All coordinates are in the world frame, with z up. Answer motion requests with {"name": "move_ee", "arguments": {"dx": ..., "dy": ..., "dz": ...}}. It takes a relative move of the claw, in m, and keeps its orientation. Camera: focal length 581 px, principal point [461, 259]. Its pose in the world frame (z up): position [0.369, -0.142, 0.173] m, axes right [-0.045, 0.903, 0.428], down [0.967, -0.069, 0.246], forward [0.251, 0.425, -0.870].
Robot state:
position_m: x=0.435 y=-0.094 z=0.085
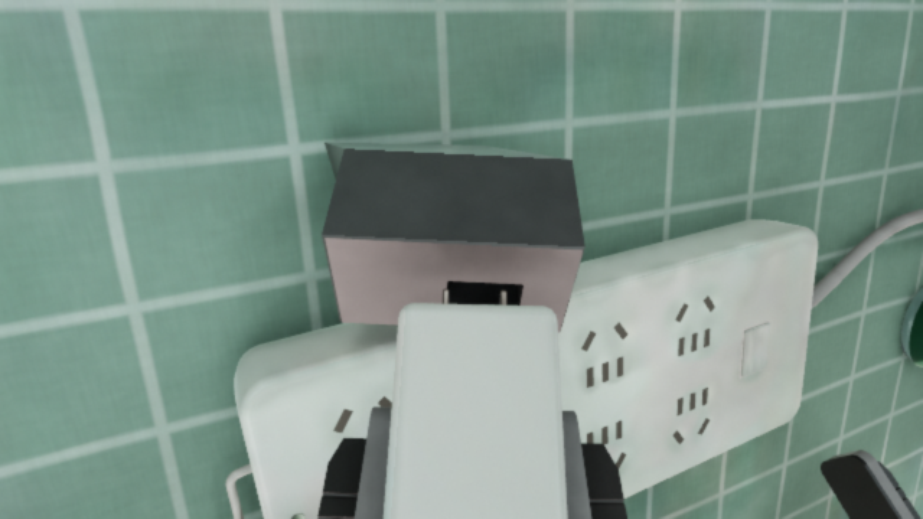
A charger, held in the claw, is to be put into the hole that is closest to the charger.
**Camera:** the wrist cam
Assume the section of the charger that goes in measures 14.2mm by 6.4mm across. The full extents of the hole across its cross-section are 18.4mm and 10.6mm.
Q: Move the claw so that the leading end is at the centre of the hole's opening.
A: {"name": "move_ee", "arguments": {"dx": 0.004, "dy": 0.008, "dz": -0.010}}
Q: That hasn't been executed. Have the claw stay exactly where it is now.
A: {"name": "move_ee", "arguments": {"dx": 0.000, "dy": 0.000, "dz": 0.000}}
